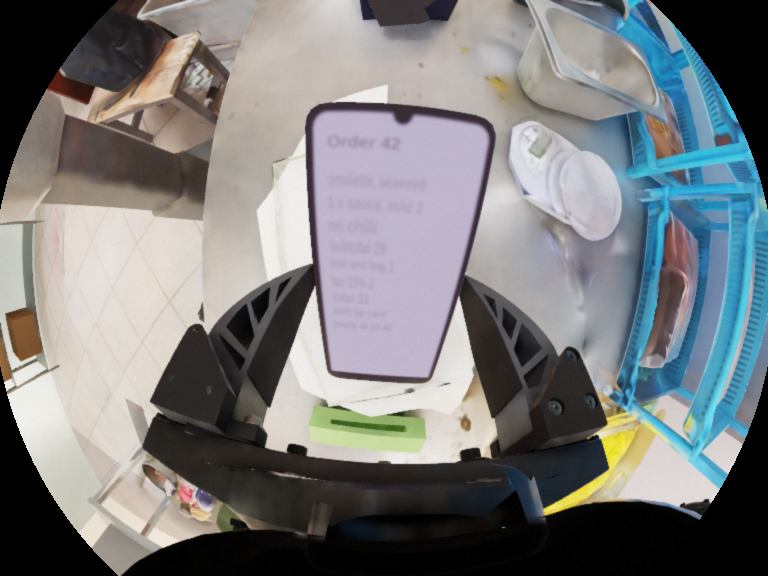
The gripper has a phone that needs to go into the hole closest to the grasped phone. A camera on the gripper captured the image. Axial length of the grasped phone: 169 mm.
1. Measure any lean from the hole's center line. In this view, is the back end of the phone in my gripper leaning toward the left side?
Yes
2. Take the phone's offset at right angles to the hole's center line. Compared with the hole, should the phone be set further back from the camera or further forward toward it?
Further back
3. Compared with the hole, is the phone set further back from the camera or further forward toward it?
Further forward
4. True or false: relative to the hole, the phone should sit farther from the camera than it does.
True
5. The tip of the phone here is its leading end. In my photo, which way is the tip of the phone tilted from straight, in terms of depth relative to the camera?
Away from the camera
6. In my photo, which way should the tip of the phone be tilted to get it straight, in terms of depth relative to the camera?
Toward the camera
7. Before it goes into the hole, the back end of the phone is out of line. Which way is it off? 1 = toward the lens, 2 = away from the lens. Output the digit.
1
